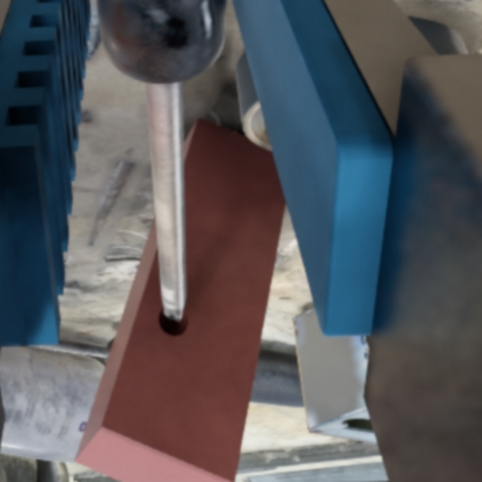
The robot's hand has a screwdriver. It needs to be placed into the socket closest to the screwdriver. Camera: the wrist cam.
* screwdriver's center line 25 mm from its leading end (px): x=173, y=271
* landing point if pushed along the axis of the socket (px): x=172, y=320
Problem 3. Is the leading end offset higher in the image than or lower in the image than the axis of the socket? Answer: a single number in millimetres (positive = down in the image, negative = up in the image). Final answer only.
0.3
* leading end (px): x=175, y=317
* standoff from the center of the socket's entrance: 2.3 mm
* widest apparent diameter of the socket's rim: 34 px
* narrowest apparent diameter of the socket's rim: 29 px
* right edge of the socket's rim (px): x=188, y=321
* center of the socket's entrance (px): x=173, y=319
